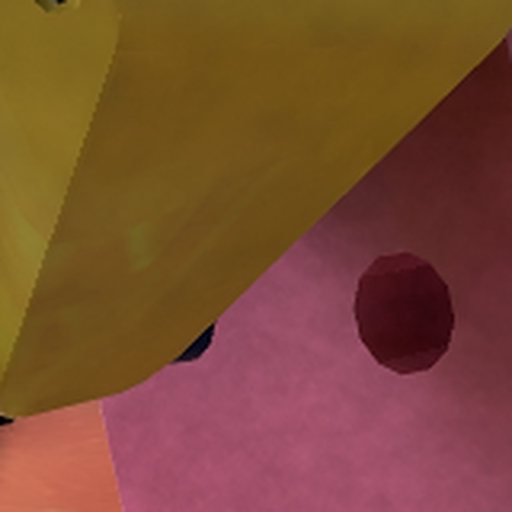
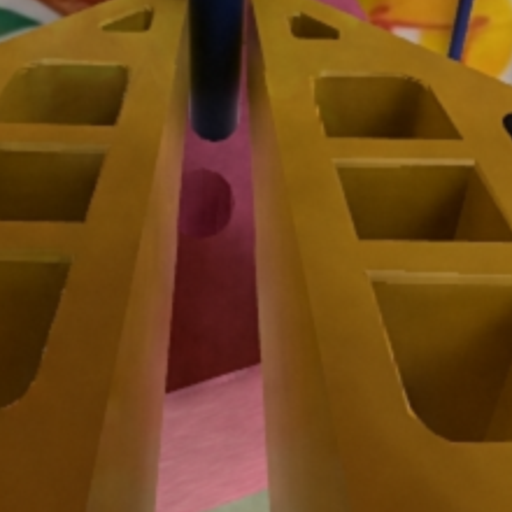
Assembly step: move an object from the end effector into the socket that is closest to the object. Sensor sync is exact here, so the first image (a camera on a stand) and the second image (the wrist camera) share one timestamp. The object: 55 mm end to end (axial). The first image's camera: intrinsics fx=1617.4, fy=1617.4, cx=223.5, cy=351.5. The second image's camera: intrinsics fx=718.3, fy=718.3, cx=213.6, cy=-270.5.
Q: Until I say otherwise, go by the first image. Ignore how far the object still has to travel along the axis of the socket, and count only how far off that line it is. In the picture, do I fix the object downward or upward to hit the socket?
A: Fix it downward in the picture.

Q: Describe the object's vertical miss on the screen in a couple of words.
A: Too far up

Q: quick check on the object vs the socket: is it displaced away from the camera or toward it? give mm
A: away from the camera, 1.1 mm
